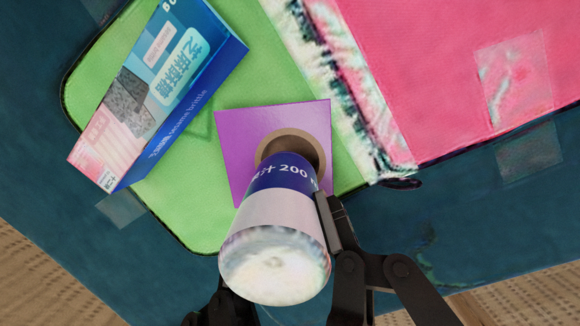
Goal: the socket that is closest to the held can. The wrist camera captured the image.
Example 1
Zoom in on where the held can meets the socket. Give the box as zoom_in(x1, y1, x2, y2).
zoom_in(180, 66, 440, 326)
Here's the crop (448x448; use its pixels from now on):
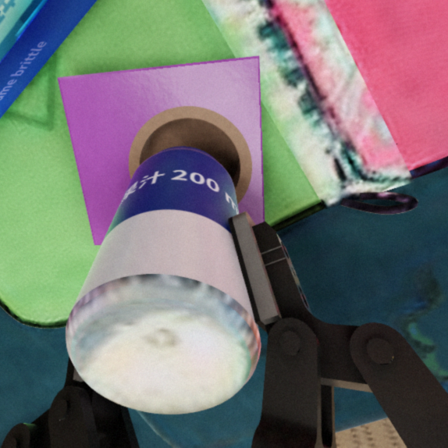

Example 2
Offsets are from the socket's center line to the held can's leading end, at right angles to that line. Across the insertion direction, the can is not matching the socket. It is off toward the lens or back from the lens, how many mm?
Back from the lens, 7.9 mm.

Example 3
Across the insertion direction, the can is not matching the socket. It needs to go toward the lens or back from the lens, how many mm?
Toward the lens, 7.9 mm.

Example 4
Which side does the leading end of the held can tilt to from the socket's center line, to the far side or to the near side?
near side
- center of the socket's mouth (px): (189,168)
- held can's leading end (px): (183,187)
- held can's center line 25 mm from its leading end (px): (180,211)
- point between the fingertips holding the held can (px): (174,260)
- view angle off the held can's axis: 29 deg
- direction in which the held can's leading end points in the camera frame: [0.05, -0.43, 0.90]
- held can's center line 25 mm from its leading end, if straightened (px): (176,206)
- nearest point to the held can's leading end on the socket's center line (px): (187,174)
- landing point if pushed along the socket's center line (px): (185,180)
